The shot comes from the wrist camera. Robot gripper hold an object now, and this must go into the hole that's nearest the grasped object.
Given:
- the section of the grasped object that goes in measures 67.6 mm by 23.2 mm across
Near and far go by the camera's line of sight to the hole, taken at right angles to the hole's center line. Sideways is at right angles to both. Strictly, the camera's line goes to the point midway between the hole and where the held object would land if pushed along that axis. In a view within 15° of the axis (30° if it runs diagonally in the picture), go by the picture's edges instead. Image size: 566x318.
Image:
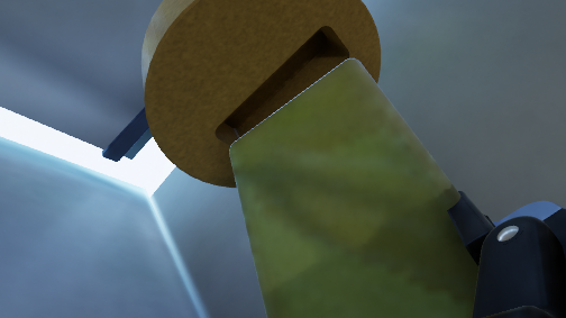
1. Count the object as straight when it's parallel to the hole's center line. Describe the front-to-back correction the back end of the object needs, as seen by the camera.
Leaning toward the camera

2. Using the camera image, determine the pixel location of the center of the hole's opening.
(287, 91)

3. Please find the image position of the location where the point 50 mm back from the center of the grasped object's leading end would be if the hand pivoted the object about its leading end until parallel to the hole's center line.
(365, 184)

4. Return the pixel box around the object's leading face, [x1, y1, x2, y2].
[226, 53, 367, 158]

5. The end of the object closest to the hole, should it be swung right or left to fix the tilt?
It should be swung left.

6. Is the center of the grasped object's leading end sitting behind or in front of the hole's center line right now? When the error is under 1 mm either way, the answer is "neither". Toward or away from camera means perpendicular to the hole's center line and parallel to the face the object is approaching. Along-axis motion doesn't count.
Behind

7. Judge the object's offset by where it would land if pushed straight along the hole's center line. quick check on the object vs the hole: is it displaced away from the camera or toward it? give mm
away from the camera, 4.7 mm

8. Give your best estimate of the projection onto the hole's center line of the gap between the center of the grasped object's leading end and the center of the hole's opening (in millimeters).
10.2 mm

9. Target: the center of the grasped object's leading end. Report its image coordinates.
(300, 109)

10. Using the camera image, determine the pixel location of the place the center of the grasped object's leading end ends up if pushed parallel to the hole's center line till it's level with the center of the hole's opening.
(291, 98)

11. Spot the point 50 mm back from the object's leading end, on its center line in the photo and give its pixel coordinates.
(349, 212)

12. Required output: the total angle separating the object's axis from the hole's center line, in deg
15°
